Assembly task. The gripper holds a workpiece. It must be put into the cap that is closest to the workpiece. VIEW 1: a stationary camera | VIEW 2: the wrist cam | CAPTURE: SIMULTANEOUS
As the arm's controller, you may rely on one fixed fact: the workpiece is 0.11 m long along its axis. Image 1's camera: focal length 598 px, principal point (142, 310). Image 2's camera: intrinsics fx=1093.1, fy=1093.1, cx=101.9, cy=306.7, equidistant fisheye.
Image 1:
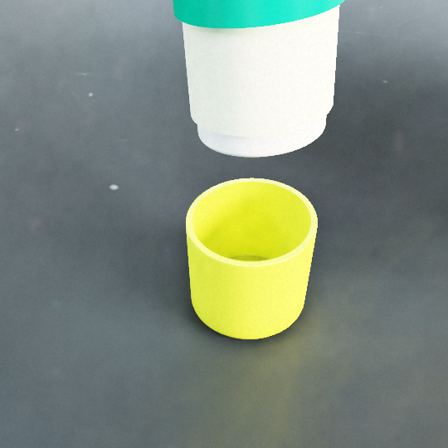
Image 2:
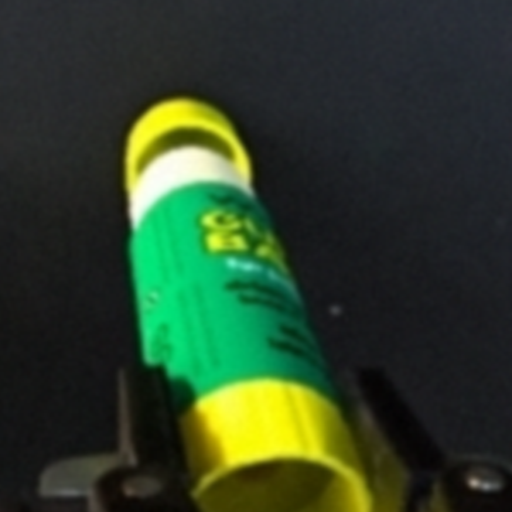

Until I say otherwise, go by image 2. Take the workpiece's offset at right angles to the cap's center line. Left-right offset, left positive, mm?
1.1 mm
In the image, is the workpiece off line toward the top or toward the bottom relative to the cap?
Toward the top
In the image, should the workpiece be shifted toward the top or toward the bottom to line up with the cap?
Toward the bottom
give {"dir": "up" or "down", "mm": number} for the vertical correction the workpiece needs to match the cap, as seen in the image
{"dir": "down", "mm": 2.7}
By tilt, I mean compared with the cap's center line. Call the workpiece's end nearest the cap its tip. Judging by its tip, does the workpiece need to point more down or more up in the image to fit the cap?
down
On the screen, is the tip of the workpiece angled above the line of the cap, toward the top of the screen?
Yes
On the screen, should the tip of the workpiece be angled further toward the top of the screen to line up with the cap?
No
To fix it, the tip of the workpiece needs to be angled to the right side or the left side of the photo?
It needs to be angled to the right side.
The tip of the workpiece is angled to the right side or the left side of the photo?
It is angled to the left side.
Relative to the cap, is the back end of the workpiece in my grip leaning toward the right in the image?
Yes
